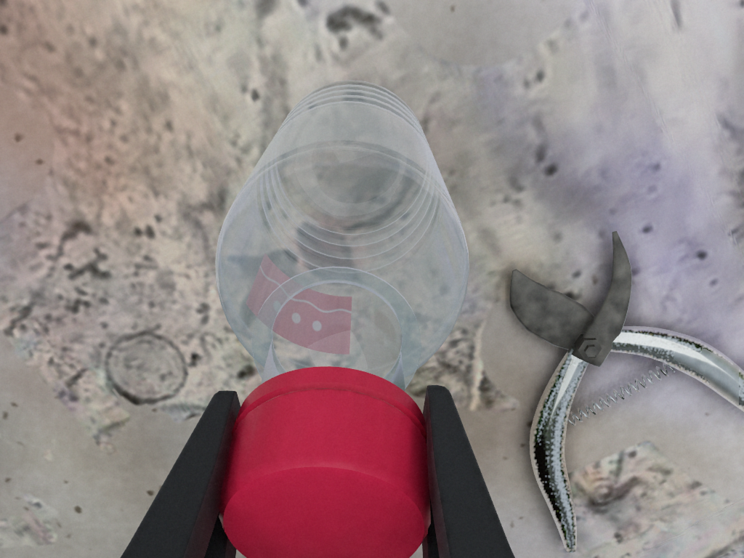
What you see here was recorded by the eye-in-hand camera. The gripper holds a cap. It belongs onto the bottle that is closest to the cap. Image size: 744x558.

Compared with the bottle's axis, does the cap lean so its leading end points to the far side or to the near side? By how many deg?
16° to the near side

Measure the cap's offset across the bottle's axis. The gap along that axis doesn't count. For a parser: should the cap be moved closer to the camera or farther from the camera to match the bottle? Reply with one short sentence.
It should be moved closer to the camera.

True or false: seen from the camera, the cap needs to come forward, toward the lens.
True

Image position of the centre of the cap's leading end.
(331, 433)

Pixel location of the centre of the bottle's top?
(333, 390)

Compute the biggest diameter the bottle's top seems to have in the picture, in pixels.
144

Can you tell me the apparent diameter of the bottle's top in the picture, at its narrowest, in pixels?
123

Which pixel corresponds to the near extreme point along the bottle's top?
(338, 325)

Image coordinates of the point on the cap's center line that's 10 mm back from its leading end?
(327, 484)

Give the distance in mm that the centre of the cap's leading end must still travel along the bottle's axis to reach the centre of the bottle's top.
7.2 mm

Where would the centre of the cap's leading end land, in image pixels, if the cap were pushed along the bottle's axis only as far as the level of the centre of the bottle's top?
(333, 410)
